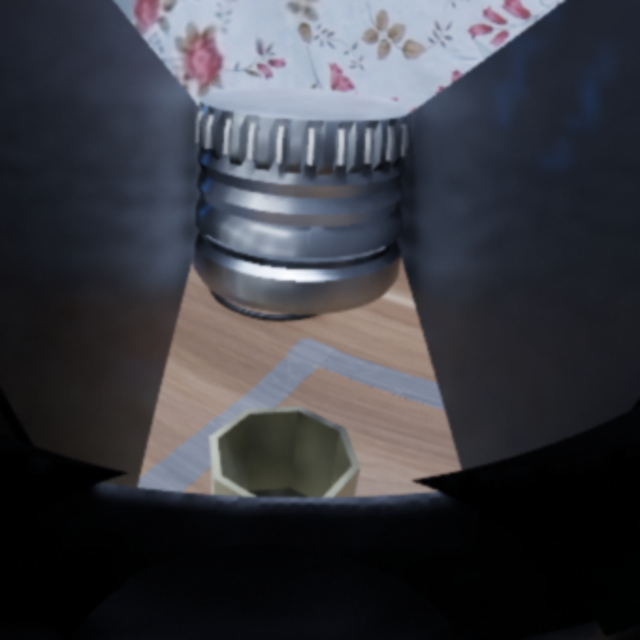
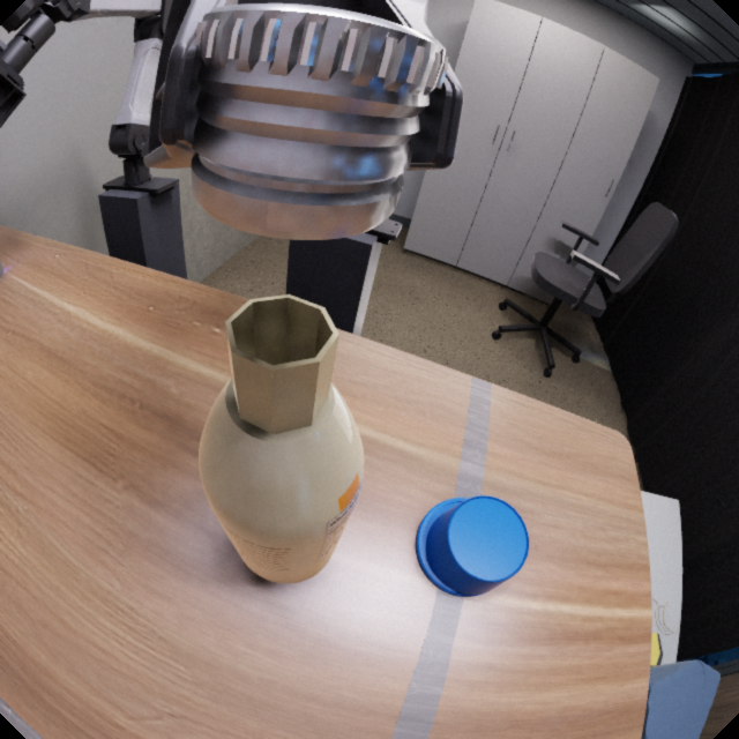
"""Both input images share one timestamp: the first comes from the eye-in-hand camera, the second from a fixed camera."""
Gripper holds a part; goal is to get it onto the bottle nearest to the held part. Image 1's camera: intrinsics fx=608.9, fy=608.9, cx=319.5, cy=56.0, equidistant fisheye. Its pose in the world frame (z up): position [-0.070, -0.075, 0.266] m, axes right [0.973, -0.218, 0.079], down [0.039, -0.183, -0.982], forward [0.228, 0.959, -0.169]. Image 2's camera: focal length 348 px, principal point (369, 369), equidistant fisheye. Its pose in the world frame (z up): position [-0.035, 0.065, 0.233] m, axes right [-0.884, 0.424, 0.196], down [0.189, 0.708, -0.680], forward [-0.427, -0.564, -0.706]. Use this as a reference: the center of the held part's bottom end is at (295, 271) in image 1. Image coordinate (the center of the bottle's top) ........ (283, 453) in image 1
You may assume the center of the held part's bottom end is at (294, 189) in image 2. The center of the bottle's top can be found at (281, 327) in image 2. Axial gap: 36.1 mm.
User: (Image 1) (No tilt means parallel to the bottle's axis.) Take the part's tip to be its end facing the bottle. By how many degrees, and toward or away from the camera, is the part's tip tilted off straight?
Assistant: 7 degrees, toward the camera.

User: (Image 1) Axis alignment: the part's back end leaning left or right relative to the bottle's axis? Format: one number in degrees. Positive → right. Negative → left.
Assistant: -1

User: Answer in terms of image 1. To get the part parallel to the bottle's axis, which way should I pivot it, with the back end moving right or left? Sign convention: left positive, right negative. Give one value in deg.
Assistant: -1

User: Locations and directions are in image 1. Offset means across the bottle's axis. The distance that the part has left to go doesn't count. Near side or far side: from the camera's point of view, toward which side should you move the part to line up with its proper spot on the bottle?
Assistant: Near side

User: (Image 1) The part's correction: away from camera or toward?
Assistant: Toward the camera.
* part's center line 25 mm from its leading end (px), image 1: (303, 121)
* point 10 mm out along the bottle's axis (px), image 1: (286, 416)
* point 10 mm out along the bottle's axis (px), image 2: (282, 292)
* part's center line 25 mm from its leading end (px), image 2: (323, 40)
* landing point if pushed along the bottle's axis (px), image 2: (283, 348)
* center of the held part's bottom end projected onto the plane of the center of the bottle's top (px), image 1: (284, 427)

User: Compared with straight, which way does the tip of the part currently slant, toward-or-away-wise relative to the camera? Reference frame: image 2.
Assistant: Away from the camera

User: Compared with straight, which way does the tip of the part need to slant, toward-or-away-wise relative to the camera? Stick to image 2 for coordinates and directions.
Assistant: Toward the camera
